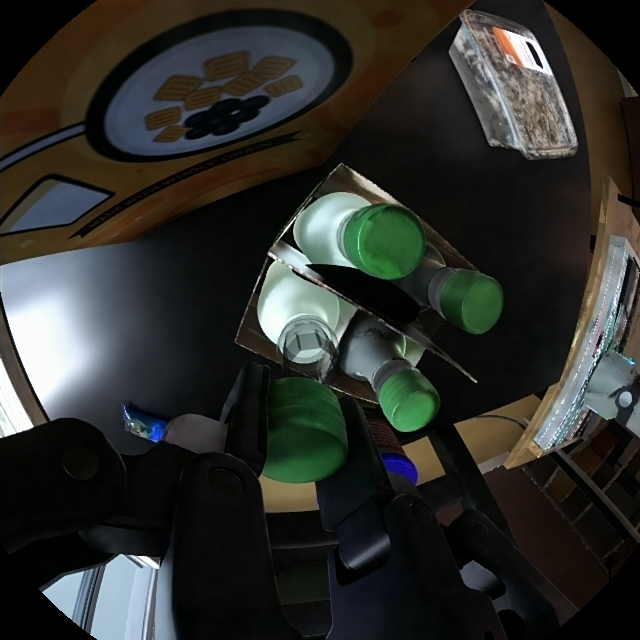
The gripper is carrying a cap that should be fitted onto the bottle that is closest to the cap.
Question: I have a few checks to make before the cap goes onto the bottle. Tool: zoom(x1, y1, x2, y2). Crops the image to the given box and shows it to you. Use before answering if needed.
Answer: zoom(180, 330, 350, 500)
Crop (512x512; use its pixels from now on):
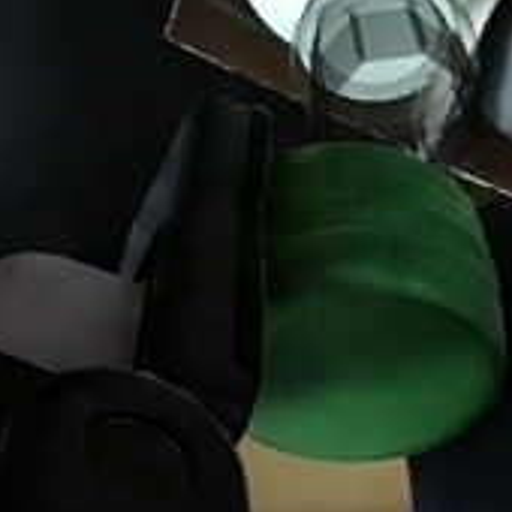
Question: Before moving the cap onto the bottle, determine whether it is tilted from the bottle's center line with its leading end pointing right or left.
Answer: Right
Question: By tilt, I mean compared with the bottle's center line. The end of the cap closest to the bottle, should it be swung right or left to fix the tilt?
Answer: It should be swung left.
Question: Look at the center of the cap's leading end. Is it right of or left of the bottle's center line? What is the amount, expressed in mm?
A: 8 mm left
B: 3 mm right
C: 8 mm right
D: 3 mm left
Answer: A
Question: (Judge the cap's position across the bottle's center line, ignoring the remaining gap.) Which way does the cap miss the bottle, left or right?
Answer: left
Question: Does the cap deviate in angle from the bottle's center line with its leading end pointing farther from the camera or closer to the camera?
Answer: Closer
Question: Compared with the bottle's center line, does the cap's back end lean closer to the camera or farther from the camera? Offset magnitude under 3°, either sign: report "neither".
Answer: Farther
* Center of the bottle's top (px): (400, 122)
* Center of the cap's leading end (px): (346, 242)
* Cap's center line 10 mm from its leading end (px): (351, 320)
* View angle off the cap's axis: 44°
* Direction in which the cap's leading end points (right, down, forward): [-0.11, -0.41, 0.90]
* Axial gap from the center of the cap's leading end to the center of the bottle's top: 21 mm
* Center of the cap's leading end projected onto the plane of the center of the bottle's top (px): (334, 128)
